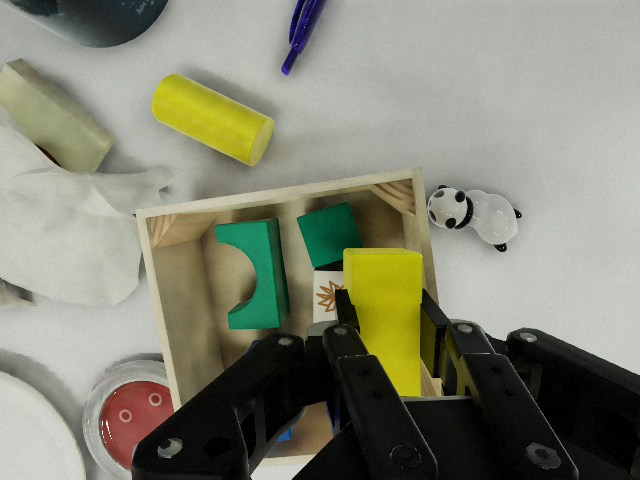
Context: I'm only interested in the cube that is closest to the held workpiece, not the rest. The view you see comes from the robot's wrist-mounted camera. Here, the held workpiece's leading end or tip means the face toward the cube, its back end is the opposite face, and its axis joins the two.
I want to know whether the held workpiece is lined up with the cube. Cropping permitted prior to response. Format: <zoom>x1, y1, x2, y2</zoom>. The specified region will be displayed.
<zoom>260, 200, 450, 390</zoom>
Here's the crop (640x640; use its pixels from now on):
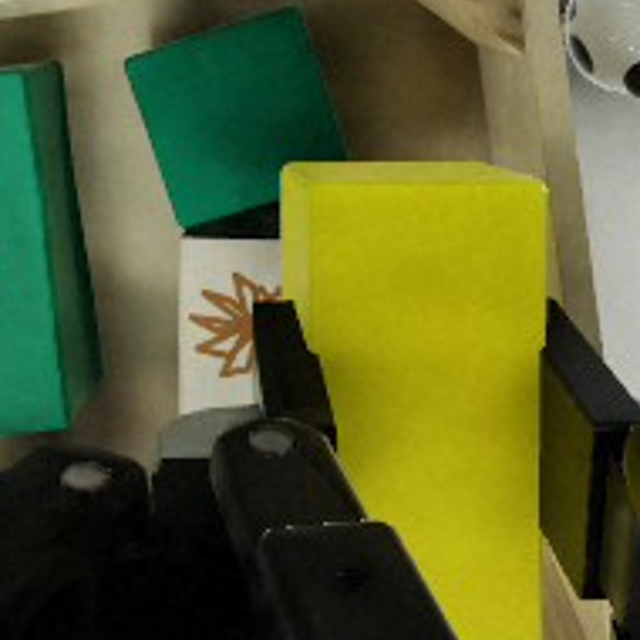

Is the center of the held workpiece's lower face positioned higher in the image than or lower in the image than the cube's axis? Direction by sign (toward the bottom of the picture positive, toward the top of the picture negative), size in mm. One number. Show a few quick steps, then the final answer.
Leading end at (382, 369), cube at (273, 333)
Gap along the axis ≈ 18.1 mm
Pushed straight on, it lands at (376, 335)
Its miss has a component of 0.5 px toward the bottom of the picture
Scale that way ≈ 6.2 px/mm
Offset = 0.5 / 6.2 = 0.1 mm
Answer: 0.1

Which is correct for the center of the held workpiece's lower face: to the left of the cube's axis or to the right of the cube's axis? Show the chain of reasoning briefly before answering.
Leading end at (382, 369), cube at (273, 333)
Gap along the axis ≈ 18.1 mm
Pushed straight on, it lands at (376, 335)
Its miss has a component of 102.5 px right
Scale that way ≈ 6.37 px/mm
Offset = 102.5 / 6.37 = 16.1 mm
Answer: right

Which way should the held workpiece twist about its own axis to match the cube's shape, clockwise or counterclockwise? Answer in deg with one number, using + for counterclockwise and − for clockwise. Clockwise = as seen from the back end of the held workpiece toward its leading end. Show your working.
Across its leading end, its midline runs from (281, 370) to (484, 368)
Matched to the cube, that would run from (281, 368) to (483, 370)
So it's rolled about 1° counterclockwise
Answer: -1

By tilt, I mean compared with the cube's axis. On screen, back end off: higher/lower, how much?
Higher, 3°

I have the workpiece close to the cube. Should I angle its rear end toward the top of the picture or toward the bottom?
Bottom

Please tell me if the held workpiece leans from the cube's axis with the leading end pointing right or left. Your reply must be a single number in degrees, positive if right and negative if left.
-6

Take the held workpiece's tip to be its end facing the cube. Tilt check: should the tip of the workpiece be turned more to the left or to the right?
right

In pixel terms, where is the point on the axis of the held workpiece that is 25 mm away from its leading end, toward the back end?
(415, 418)

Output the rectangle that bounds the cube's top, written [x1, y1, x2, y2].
[176, 234, 374, 431]

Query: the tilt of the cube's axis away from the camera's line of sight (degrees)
15°

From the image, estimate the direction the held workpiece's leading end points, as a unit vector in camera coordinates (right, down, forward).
[-0.02, -0.06, 1.00]

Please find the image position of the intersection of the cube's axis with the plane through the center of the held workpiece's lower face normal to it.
(270, 365)

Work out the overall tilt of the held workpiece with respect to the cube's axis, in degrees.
6°
